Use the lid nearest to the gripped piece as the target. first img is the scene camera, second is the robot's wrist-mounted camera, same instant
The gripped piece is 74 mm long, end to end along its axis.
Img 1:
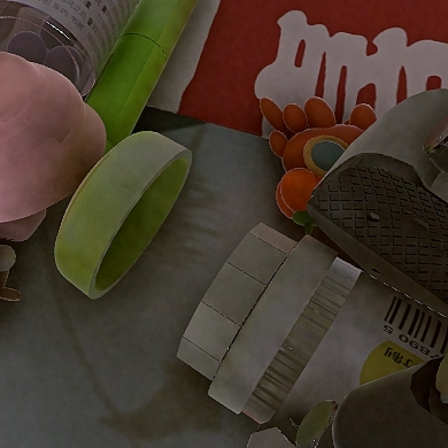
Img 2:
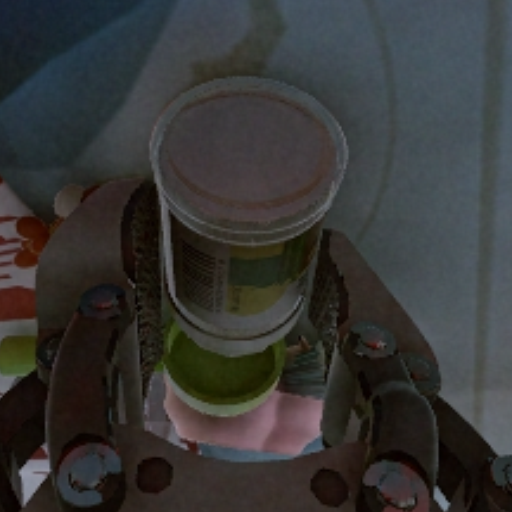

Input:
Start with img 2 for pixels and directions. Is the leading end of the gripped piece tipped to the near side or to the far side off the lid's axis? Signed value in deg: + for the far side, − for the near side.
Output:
6
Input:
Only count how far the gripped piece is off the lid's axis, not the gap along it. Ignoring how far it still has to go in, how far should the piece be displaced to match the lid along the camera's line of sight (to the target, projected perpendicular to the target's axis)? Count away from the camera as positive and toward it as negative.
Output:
-2.3 mm
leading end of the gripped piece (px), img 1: (220, 291)
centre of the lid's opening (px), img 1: (142, 226)
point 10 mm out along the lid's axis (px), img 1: (176, 248)
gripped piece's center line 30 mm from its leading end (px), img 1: (341, 366)
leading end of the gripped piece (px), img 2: (232, 300)
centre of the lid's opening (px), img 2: (223, 344)
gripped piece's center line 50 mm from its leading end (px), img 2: (242, 206)
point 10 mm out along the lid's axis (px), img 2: (224, 329)
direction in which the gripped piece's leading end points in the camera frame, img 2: [-0.01, 0.61, 0.79]
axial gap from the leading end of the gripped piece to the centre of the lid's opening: 23.9 mm
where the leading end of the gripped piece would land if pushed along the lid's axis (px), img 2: (229, 338)
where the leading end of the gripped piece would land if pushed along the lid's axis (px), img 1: (137, 235)
